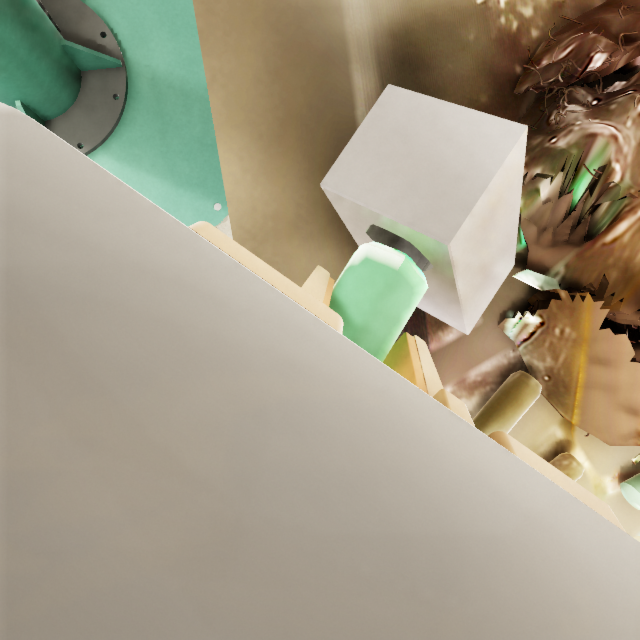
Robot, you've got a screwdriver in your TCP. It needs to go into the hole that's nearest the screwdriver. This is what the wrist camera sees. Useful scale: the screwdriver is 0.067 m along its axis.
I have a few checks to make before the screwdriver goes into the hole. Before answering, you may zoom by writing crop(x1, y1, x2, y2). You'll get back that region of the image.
crop(290, 130, 490, 330)
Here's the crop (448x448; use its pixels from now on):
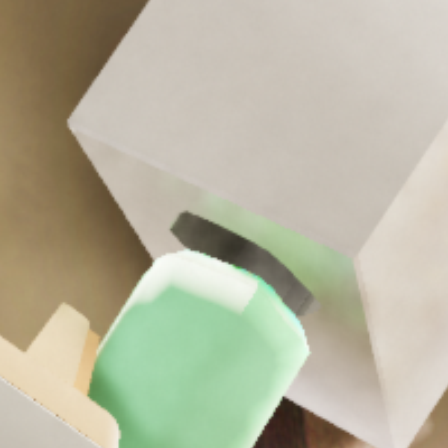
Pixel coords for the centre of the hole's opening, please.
(242, 266)
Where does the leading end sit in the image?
(235, 295)
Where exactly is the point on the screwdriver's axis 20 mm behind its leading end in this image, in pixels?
(156, 421)
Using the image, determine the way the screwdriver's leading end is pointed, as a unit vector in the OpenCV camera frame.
[0.53, -0.82, 0.23]
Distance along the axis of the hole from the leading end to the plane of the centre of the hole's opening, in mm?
6.2 mm
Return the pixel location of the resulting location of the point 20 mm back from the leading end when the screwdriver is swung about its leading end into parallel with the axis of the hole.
(149, 423)
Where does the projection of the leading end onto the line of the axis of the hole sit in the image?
(217, 303)
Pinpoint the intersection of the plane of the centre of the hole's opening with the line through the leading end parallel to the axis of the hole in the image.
(261, 256)
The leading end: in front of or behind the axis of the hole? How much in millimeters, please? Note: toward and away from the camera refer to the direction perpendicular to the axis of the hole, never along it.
in front, 9.1 mm
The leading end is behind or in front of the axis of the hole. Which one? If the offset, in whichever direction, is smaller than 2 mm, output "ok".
in front
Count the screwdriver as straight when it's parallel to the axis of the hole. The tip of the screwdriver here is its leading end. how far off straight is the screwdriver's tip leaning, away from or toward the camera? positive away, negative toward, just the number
+10.6°
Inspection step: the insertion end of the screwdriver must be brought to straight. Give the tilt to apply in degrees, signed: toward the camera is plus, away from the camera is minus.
10.6°
